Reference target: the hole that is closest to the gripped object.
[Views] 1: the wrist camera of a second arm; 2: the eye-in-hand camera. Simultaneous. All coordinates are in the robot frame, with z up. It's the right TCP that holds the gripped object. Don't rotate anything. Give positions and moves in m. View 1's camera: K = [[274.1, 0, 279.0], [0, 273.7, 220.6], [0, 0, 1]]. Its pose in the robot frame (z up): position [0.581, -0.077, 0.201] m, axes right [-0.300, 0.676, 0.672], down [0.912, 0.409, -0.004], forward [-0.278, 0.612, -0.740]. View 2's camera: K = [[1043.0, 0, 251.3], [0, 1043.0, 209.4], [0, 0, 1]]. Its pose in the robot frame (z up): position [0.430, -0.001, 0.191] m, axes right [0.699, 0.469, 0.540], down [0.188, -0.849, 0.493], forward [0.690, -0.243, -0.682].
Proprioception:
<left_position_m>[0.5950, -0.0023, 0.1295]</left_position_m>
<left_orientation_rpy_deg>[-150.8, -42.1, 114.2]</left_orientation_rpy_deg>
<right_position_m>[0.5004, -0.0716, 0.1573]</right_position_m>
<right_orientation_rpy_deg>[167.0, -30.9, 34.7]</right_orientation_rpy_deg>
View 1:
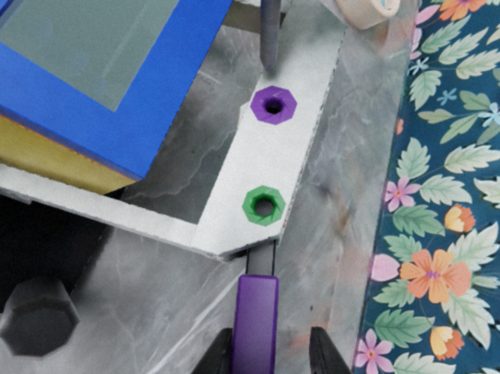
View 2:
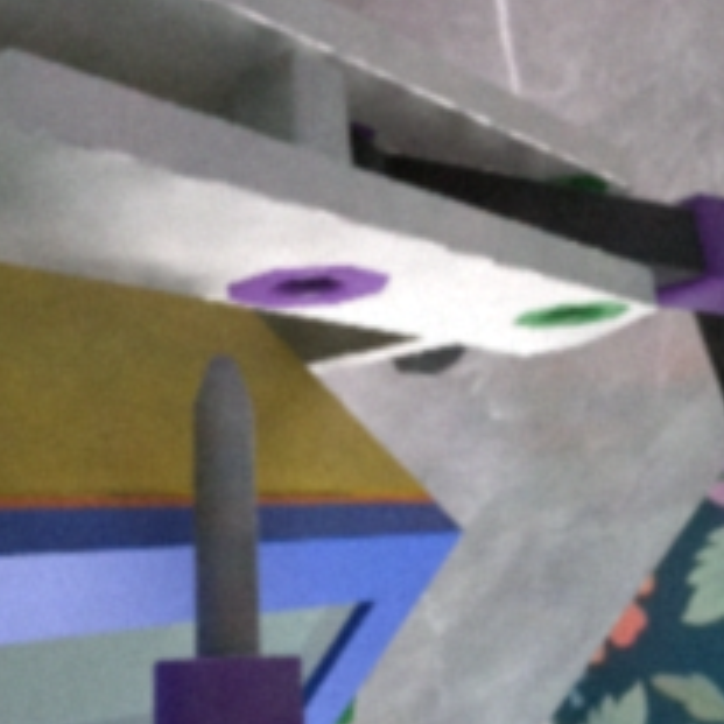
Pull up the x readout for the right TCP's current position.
0.5004 m
